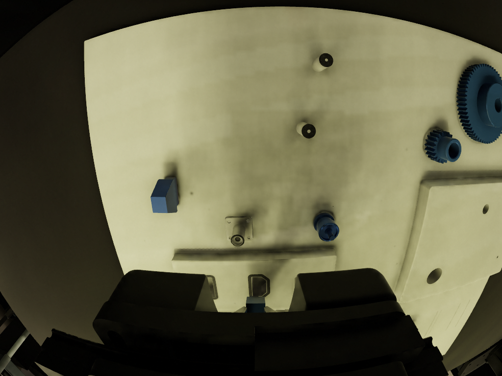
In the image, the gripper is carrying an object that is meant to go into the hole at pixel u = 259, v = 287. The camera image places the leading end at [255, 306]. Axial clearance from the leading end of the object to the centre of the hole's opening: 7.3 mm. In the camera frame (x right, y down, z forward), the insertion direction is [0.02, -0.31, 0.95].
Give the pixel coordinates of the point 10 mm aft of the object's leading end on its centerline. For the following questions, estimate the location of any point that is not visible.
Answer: [255, 310]

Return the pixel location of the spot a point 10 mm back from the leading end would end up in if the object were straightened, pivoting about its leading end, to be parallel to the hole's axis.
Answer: [255, 316]

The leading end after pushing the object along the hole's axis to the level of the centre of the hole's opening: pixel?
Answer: [255, 299]

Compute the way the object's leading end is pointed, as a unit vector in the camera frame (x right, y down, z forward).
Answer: [0.02, 0.17, 0.99]

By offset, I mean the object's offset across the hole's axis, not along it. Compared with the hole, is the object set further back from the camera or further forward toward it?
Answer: Further back

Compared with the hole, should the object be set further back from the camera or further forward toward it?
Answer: Further forward

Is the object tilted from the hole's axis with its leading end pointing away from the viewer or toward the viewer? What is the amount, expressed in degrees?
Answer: Away, 28.0°

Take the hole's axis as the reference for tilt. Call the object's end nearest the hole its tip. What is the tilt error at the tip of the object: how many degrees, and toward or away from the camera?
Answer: 28.0° away from the camera
